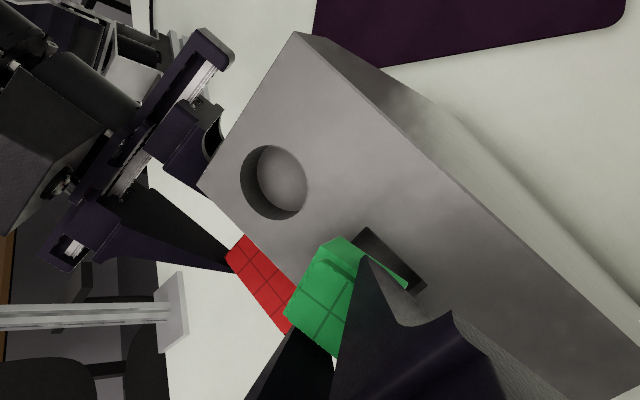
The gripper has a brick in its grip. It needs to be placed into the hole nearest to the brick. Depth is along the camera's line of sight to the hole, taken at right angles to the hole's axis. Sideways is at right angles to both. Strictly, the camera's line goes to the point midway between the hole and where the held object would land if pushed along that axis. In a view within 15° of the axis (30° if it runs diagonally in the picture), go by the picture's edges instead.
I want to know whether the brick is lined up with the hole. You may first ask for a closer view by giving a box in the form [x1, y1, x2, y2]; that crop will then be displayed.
[270, 130, 470, 330]
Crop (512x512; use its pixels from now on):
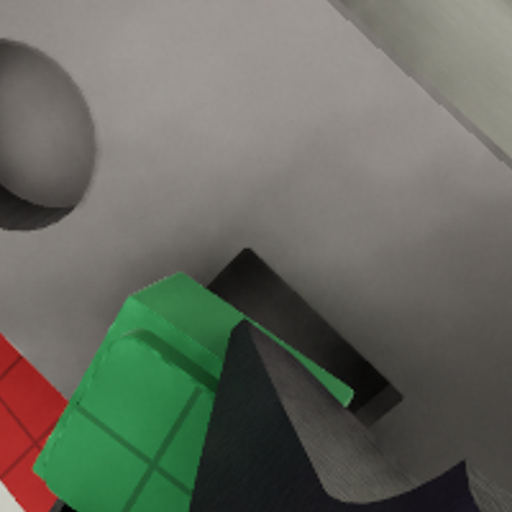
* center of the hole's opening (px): (256, 383)
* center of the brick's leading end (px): (214, 411)
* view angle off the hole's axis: 31°
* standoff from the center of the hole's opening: 14 mm
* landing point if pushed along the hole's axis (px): (241, 371)

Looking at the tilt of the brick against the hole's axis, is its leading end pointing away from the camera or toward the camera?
away

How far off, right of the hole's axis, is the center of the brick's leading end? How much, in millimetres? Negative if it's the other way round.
-3

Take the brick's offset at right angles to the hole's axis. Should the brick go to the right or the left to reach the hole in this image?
The right

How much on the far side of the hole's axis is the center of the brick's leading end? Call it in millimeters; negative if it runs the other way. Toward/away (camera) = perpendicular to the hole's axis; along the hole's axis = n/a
0

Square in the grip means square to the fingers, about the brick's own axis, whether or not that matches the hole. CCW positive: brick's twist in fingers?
+16°

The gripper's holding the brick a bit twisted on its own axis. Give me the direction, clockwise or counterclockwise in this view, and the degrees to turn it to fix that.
Clockwise, 16°

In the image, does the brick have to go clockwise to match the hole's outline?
Yes.
